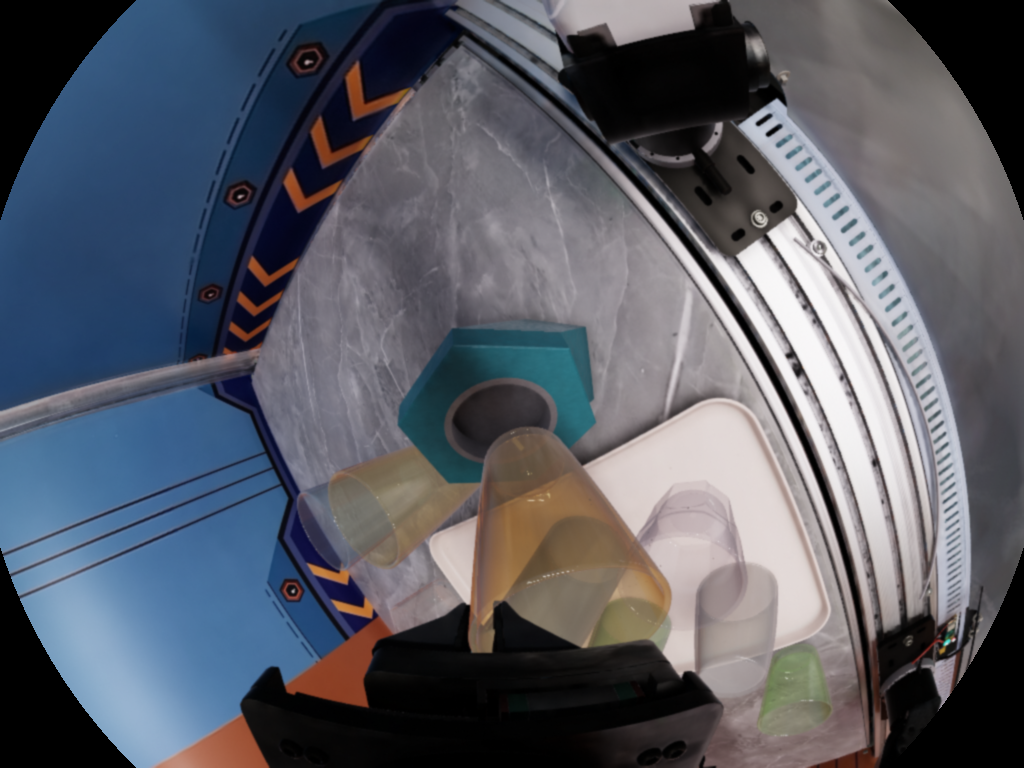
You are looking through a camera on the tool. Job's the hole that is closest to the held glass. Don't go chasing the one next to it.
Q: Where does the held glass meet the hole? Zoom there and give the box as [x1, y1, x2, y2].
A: [260, 250, 750, 740]
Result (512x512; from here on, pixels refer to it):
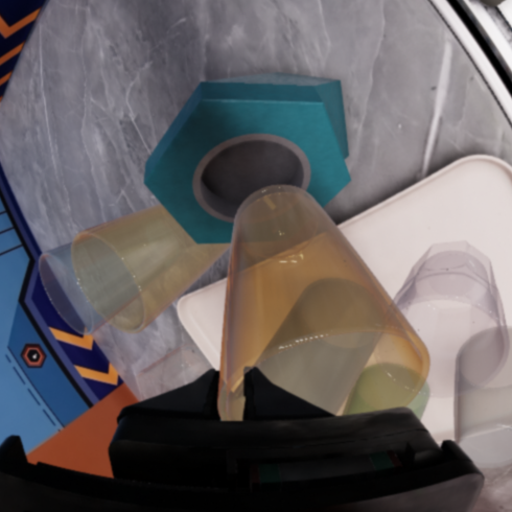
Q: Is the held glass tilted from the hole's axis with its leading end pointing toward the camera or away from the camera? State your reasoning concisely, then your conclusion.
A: Leading end at x=278, y=223
50 mm back along its center line: x=291, y=267
If it were straight, that would be at x=294, y=285
The difference has a component of 14.2 px toward the camera
At about 0.92 px/mm, that's 14.2 / 0.92 = 15.4 mm
Its back end leans asin(15.4 / 50) = 18° that way, so its leading end points away from the camera
Answer: away
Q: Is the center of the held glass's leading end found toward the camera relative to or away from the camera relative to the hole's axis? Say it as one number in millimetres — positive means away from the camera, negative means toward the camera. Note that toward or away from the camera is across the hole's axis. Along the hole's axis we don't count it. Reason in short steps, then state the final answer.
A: Leading end at x=278, y=223, hole at x=252, y=183
Gap along the axis ≈ 10.8 mm
Pushed straight in, it lands at x=275, y=212
Its miss has a component of 33.9 px away from the camera
Scale that way ≈ 1.06 px/mm
Offset = 33.9 / 1.06 = 32.0 mm
Answer: 32.0
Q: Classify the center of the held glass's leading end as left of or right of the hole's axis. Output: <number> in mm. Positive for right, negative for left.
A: 9.7
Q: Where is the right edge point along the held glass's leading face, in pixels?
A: x=320, y=212
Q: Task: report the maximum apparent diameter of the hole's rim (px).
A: 105
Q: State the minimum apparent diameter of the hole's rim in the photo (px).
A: 77
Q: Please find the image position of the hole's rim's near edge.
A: x=241, y=142
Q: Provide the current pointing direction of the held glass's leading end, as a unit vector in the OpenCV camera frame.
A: [-0.11, -0.30, 0.95]
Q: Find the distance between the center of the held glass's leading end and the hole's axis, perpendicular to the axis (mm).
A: 33.4
